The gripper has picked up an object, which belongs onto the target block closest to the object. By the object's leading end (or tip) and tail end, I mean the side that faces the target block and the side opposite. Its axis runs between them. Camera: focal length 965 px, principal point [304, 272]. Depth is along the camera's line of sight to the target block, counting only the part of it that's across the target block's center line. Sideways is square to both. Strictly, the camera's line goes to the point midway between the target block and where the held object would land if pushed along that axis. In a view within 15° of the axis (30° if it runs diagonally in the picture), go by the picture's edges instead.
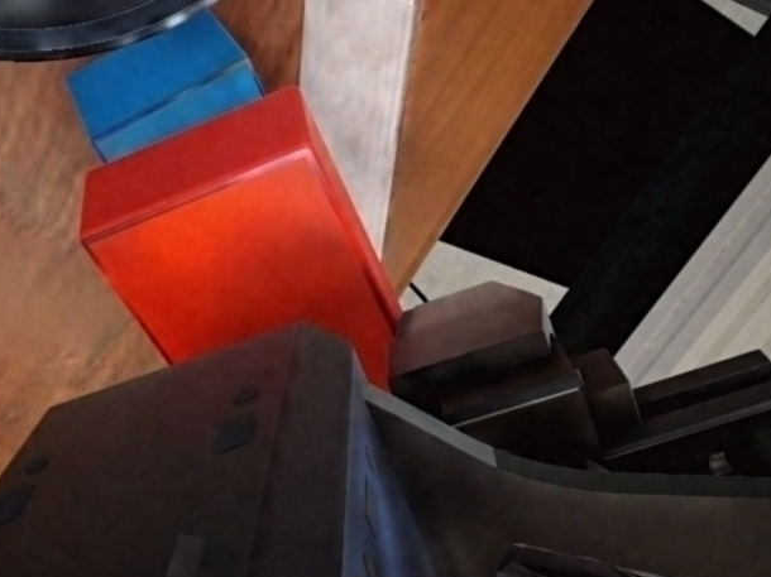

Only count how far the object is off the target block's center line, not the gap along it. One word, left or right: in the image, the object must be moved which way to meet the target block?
left

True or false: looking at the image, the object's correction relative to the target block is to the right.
False

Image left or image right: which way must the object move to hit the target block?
Image left

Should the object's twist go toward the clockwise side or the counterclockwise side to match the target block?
clockwise

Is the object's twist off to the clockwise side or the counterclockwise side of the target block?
counterclockwise

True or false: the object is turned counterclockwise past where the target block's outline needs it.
True

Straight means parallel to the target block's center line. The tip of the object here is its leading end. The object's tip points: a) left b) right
b
